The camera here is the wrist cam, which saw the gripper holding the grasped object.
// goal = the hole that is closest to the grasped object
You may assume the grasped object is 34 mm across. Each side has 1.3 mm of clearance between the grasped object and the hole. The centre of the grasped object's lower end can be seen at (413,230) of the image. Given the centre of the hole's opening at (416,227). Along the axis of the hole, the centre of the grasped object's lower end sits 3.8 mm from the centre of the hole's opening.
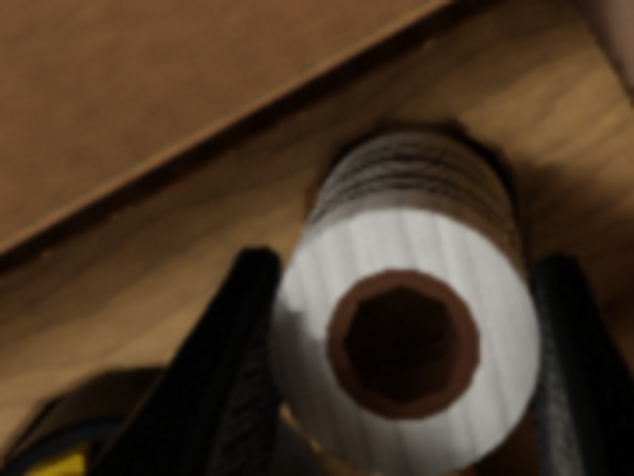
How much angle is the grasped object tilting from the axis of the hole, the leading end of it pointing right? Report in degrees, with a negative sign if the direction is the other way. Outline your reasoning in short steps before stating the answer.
Leading end at (413,230)
30 mm back along its center line: (407,296)
If it were straight, that would be at (407,286)
The difference has a component of 0.1 px right
At about 7.15 px/mm, that's 0.1 / 7.15 = 0.0 mm
Its rear end leans asin(0.0 / 30) = 0° that way
Answer: 0
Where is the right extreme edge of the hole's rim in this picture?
(530,229)
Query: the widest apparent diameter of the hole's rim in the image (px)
229 px
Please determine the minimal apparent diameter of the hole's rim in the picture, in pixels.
219 px
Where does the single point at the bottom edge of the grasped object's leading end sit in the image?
(413,329)
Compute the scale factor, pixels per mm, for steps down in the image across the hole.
5.8
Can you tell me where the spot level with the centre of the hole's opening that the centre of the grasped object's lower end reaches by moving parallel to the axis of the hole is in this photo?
(414,225)
